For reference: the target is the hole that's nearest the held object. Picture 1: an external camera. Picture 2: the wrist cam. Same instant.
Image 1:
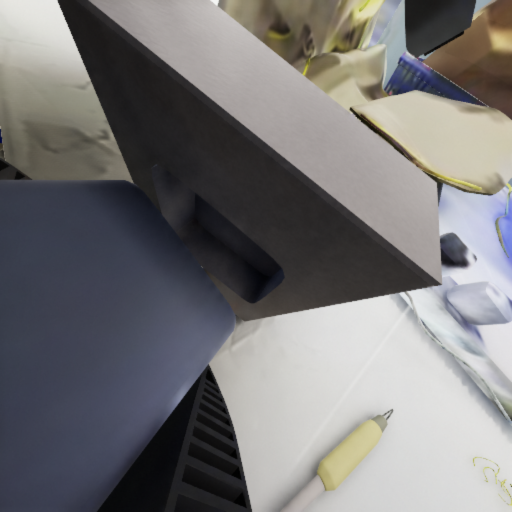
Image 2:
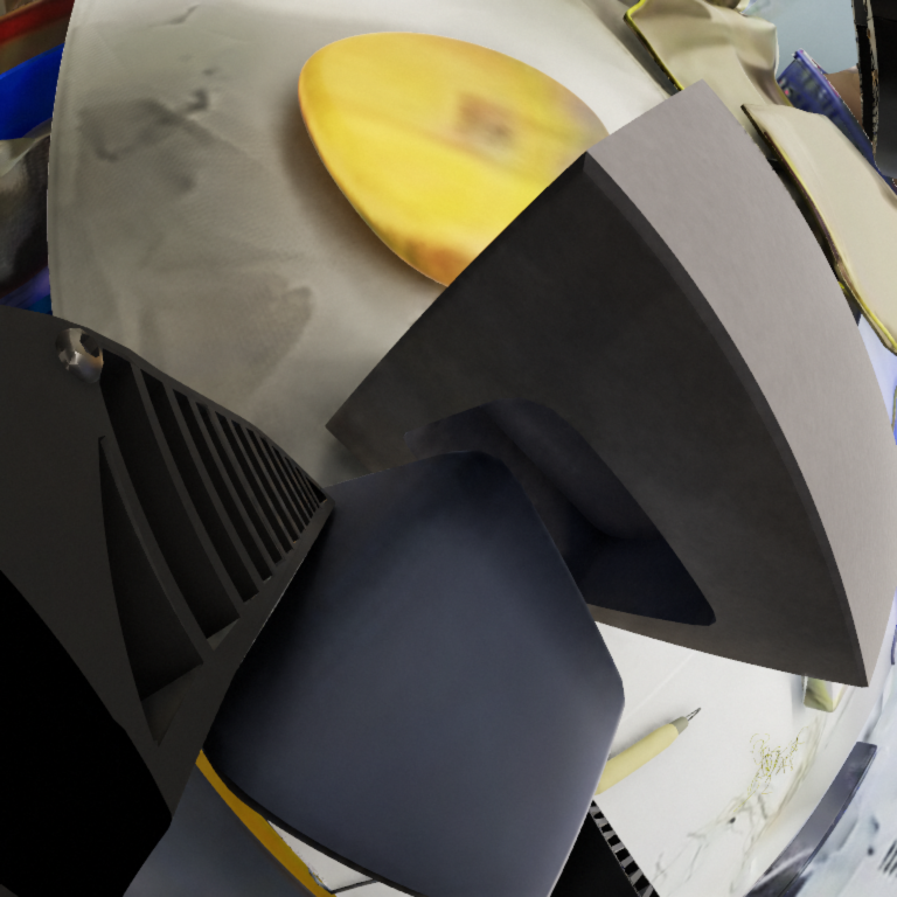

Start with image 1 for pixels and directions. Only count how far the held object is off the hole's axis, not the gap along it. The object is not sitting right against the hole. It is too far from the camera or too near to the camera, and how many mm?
Too far from the camera, by 4 mm.

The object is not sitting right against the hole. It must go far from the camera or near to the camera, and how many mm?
Near to the camera, by 4 mm.

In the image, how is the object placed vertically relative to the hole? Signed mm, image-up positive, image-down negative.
+4 mm

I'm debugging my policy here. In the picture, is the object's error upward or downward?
Upward

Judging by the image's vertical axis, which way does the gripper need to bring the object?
Down

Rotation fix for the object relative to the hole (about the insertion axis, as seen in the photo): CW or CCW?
CCW

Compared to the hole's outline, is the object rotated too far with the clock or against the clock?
with

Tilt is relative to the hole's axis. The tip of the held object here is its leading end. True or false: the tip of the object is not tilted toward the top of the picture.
True

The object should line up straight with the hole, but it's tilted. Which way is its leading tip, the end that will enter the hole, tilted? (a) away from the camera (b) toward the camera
a

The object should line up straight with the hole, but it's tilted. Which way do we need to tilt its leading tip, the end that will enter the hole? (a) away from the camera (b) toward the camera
b

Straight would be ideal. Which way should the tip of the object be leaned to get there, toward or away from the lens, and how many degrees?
Toward the lens, 20°
